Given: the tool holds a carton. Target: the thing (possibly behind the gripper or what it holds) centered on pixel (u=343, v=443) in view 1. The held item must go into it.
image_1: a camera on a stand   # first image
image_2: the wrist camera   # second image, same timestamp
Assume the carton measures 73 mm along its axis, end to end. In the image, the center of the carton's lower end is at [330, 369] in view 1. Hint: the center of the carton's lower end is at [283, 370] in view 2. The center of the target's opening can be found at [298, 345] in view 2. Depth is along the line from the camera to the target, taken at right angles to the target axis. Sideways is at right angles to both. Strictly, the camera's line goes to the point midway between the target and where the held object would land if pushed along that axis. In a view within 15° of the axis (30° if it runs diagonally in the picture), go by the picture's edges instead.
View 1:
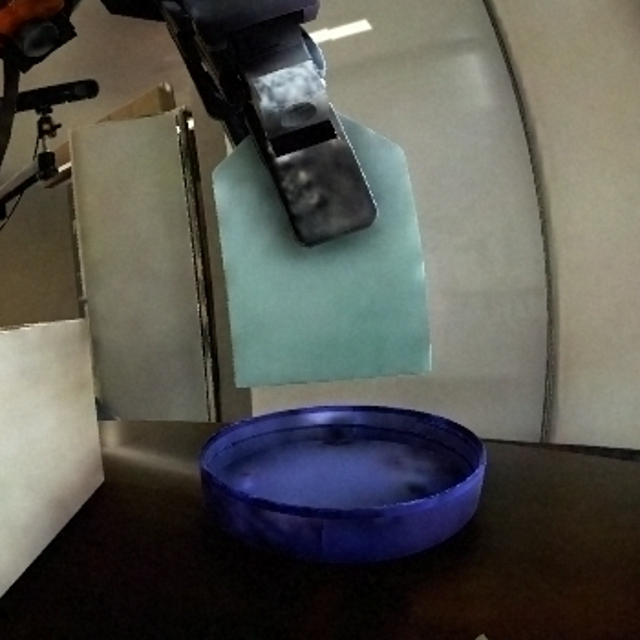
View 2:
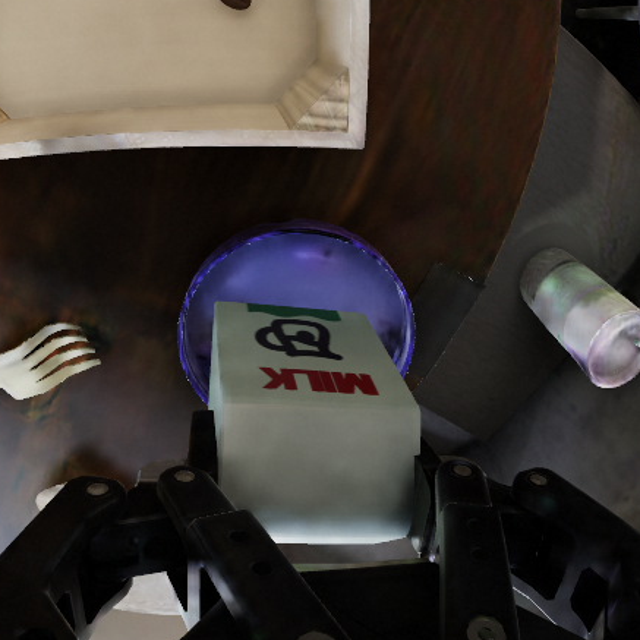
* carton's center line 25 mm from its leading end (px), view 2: [292, 413]
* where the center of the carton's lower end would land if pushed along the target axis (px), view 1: [330, 452]
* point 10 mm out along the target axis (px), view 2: [300, 359]
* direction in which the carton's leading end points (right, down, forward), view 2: [0.03, -0.54, 0.84]
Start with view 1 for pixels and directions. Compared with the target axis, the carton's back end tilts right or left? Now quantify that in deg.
2 degrees left
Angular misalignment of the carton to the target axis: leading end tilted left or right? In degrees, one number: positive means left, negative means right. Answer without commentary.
-2
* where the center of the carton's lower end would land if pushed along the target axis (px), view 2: [279, 333]
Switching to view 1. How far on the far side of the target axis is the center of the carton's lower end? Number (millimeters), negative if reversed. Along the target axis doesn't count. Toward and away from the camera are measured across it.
-8.2
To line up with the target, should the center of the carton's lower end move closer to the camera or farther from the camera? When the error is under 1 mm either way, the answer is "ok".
farther
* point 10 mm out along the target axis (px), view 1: [344, 413]
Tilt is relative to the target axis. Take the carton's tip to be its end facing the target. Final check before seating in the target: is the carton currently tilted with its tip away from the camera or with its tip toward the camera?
It is tilted with its tip 3° toward the camera.
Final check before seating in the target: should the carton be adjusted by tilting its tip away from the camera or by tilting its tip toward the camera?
It should be adjusted by tilting its tip 3° away from the camera.
